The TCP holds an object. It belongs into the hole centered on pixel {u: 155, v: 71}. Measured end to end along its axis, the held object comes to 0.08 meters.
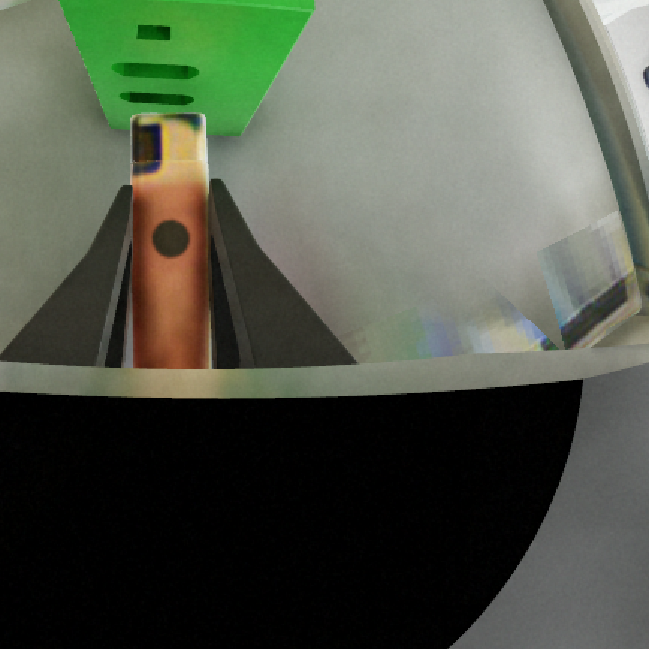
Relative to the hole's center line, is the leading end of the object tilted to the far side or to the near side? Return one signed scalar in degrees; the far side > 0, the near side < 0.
-1
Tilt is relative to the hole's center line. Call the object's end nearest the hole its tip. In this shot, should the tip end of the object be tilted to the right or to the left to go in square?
It should be tilted to the right.
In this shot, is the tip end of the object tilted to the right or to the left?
It's tilted to the left.
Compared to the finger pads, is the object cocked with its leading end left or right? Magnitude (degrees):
2° left
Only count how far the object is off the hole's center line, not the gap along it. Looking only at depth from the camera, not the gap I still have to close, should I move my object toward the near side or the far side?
Toward the near side.
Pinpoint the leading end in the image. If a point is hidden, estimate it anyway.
x=167, y=115
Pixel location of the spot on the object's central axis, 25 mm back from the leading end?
x=170, y=199
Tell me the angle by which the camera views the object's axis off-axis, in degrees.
76
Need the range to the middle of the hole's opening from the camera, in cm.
15.0 cm
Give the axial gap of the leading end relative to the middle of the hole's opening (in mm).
9.4
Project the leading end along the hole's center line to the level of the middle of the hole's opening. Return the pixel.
x=169, y=85
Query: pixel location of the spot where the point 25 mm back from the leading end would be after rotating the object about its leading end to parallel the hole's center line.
x=162, y=199
